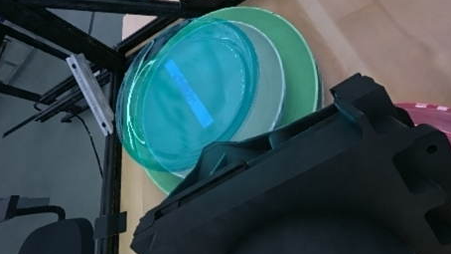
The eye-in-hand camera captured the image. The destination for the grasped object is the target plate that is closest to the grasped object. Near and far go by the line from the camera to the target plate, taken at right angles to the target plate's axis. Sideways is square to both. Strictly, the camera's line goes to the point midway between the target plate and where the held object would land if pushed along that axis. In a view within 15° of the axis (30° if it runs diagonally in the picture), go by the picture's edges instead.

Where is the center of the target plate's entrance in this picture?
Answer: (201, 90)
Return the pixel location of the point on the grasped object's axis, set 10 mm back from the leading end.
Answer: (181, 85)
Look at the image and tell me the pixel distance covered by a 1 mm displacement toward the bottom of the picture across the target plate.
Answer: 0.8
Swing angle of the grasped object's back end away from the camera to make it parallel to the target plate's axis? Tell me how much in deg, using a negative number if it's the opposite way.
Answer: 3
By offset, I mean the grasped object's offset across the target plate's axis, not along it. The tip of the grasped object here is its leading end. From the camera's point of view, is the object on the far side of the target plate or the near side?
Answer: The near side
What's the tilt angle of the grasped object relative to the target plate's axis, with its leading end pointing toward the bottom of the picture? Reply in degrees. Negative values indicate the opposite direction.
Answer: 3
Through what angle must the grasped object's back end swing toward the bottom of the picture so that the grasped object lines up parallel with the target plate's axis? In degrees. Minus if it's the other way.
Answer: 3
